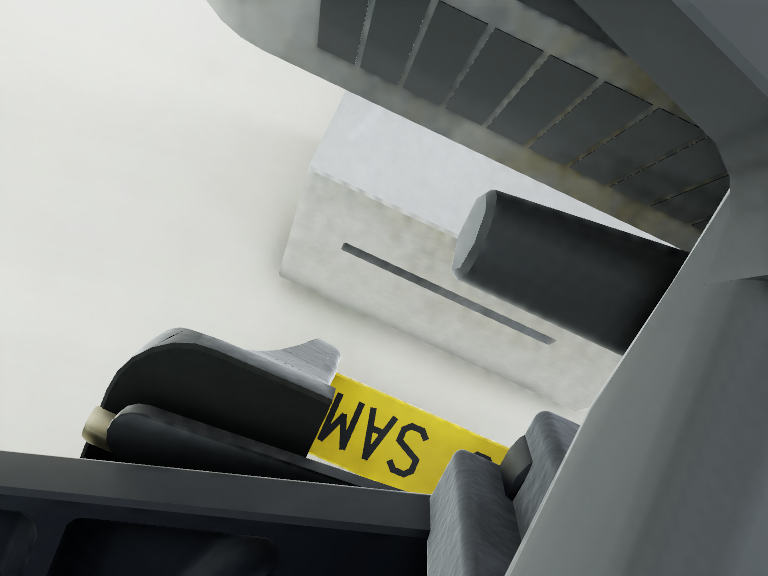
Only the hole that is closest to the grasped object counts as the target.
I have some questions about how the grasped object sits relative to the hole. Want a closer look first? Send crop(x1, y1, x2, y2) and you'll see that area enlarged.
crop(190, 80, 640, 530)
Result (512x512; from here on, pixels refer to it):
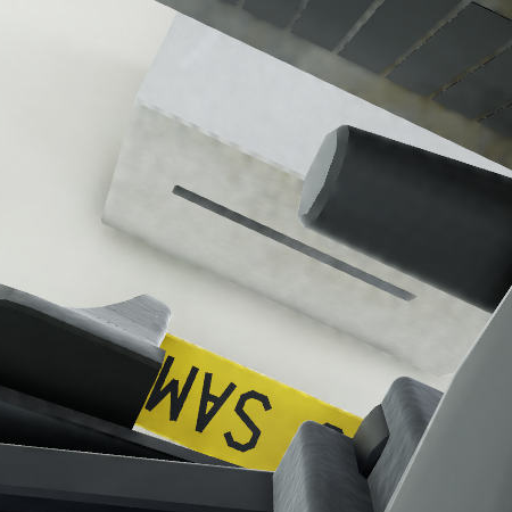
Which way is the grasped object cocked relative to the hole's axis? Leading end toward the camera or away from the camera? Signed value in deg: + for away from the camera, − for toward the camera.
-16
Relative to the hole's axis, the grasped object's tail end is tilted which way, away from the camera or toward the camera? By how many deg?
away, 16°
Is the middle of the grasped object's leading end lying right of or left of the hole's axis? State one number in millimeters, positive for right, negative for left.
7
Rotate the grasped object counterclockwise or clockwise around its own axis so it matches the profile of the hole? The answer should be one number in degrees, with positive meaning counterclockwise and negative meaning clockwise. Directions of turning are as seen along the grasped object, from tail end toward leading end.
-1
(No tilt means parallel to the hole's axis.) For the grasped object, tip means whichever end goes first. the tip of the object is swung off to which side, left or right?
right
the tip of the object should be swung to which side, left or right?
left
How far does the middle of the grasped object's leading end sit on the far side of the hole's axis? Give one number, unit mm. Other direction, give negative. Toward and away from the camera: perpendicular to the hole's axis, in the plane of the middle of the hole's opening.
-1
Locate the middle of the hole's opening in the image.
x=294, y=244
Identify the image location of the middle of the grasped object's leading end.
x=283, y=383
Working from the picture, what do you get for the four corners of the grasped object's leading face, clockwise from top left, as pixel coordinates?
x=159, y=328, x=403, y=435, x=409, y=439, x=159, y=330
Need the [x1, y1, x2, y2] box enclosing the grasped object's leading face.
[159, 328, 409, 439]
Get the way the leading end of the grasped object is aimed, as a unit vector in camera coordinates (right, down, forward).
[0.40, -0.91, 0.05]
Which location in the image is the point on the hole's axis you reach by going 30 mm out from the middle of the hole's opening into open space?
x=237, y=388
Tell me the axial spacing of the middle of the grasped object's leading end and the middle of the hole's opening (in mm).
26 mm
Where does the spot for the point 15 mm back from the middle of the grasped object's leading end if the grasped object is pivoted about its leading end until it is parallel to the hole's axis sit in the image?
x=254, y=462
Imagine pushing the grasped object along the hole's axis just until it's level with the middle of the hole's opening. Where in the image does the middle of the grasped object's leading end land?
x=331, y=257
